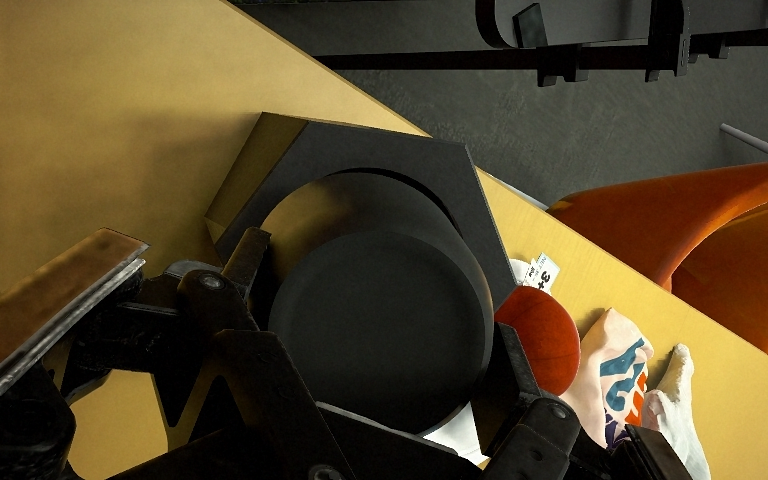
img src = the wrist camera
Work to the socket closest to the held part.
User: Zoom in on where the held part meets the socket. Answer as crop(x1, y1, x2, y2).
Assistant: crop(190, 60, 610, 480)
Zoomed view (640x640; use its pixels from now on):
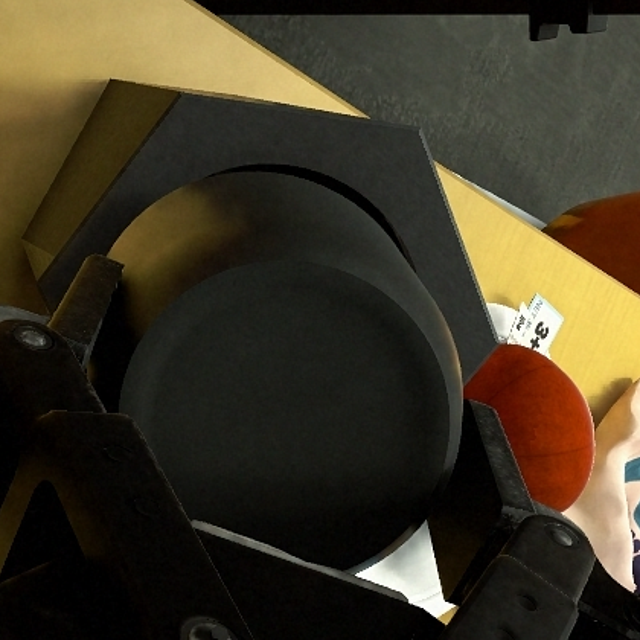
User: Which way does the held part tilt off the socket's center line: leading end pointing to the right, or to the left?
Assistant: left
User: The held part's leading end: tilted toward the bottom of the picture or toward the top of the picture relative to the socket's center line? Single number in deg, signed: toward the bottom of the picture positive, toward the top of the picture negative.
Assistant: 4
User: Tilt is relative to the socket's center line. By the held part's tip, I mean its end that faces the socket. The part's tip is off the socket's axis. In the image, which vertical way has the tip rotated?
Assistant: Down
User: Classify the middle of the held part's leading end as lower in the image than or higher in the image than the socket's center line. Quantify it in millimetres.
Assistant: higher, 0.5 mm
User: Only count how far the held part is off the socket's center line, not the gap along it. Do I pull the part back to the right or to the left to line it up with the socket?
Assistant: right
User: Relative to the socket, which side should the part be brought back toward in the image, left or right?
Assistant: Right
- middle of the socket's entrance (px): [272, 314]
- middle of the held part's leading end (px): [258, 339]
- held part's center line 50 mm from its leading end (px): [275, 391]
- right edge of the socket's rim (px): [424, 312]
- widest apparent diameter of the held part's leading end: 338 px
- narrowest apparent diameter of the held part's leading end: 327 px
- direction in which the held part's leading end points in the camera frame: [-0.10, -0.12, 0.99]
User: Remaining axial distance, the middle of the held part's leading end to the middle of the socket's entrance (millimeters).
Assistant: Can't tell exactly when looking along the axis: roughly 9 to 35 mm. A side view would settle it.
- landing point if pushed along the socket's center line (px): [257, 312]
